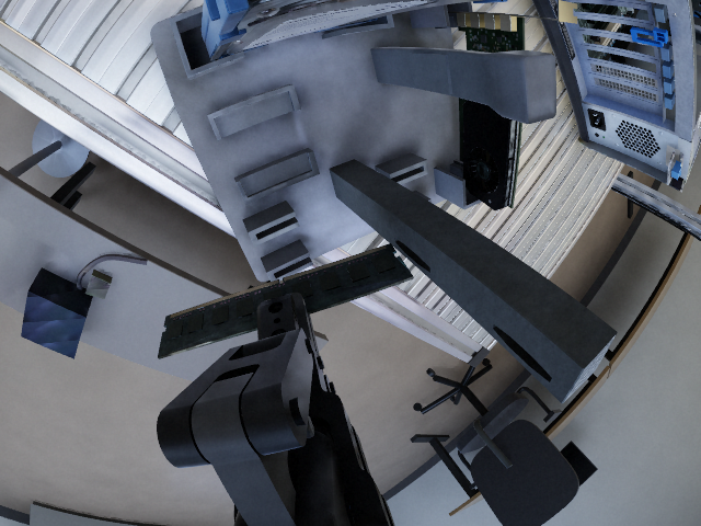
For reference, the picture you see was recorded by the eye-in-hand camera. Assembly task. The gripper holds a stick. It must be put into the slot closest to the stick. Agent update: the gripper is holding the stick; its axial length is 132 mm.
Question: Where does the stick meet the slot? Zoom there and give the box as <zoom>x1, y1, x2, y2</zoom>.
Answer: <zoom>200, 130, 510, 440</zoom>
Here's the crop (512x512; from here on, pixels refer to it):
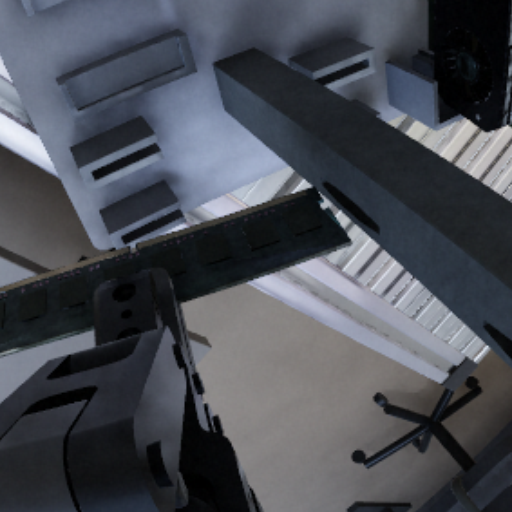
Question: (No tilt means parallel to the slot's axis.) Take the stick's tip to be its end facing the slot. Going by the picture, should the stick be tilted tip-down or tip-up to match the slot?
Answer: tip-up
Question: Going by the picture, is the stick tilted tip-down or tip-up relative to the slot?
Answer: tip-down
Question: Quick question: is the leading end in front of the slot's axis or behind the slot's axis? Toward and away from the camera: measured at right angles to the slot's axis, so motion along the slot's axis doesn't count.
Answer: in front
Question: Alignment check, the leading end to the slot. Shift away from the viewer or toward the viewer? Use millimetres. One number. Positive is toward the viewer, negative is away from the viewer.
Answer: -4.0
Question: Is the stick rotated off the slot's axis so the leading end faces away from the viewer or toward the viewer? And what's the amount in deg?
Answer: toward, 7 degrees
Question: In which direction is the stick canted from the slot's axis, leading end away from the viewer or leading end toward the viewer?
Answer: toward
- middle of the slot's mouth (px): [348, 204]
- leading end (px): [332, 213]
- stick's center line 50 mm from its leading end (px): [175, 265]
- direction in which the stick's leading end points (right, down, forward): [0.95, -0.31, 0.09]
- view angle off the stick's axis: 76 degrees
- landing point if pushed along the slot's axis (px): [353, 203]
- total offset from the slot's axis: 4.0 mm
